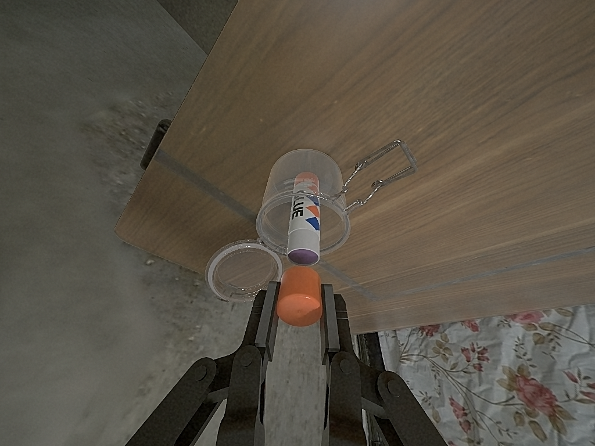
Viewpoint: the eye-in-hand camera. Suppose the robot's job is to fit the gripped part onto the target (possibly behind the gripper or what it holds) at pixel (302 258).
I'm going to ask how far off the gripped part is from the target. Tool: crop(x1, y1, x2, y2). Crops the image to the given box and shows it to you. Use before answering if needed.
crop(230, 200, 360, 330)
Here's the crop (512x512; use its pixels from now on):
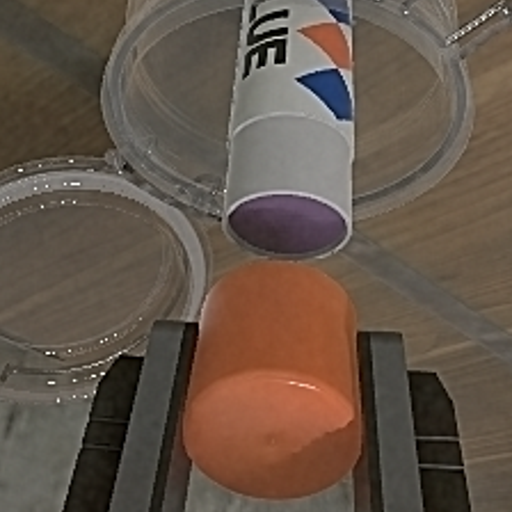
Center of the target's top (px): (286, 229)
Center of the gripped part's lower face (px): (278, 322)
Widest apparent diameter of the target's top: 131 px
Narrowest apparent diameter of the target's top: 70 px
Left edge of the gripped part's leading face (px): (201, 317)
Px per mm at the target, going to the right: 5.2
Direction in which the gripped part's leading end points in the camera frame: [0.06, -0.43, 0.90]
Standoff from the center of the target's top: 18.9 mm
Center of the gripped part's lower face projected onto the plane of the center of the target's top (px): (283, 229)

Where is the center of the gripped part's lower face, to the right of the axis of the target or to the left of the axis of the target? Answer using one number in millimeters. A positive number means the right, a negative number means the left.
-0.6

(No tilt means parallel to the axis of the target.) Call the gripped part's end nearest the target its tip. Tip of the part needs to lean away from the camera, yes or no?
No

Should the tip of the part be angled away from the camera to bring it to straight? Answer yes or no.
no
